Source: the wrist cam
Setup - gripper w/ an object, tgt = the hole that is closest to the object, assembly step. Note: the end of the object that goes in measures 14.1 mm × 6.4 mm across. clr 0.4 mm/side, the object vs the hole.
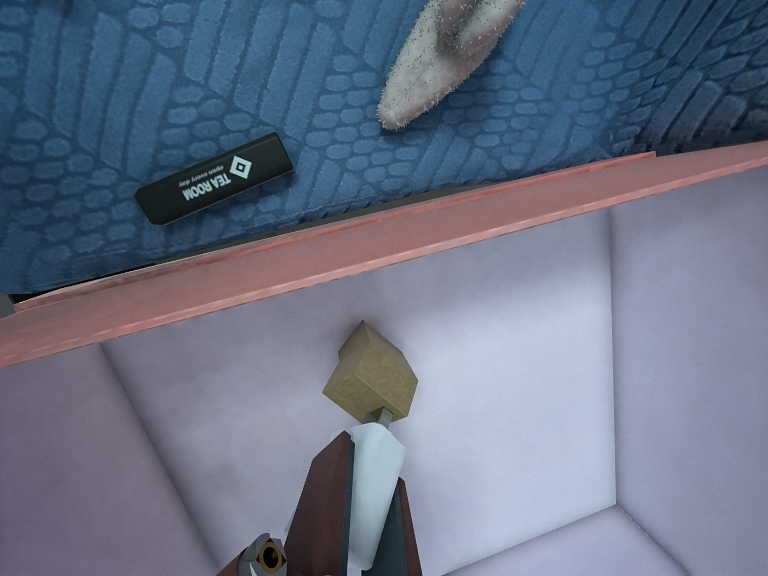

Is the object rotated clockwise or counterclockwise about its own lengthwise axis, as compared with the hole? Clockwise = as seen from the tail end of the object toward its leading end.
Clockwise
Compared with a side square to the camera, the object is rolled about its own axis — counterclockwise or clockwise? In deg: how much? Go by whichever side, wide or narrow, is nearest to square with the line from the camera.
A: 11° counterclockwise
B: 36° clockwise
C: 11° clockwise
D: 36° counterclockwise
B
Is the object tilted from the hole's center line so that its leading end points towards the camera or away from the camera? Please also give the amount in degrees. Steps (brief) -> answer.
If it were straight, the object would be seen about 61° from end-on
It's seen about 58° from end-on
Its tail end leans 61 - 58 = 3° towards the camera, so its leading end points away from the camera
Answer: 3° away
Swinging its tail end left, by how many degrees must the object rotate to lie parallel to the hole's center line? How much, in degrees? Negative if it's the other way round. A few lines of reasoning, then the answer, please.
Leading end at (379, 413)
30 mm back along its center line: (357, 468)
If it were straight, that would be at (357, 470)
The difference has a component of 1.2 px left
At about 2.23 px/mm, that's 1.2 / 2.23 = 0.5 mm
Its tail end leans asin(0.5 / 30) = 1° that way, so its leading end points right
Answer: -1
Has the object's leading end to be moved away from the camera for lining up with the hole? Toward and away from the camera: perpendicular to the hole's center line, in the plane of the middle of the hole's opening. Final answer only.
Yes
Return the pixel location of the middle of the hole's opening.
(380, 413)
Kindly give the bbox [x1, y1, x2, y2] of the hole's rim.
[367, 405, 393, 420]
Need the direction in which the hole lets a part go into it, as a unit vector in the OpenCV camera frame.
[0.32, -0.57, 0.75]
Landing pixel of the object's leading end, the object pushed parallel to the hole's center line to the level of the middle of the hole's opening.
(380, 411)
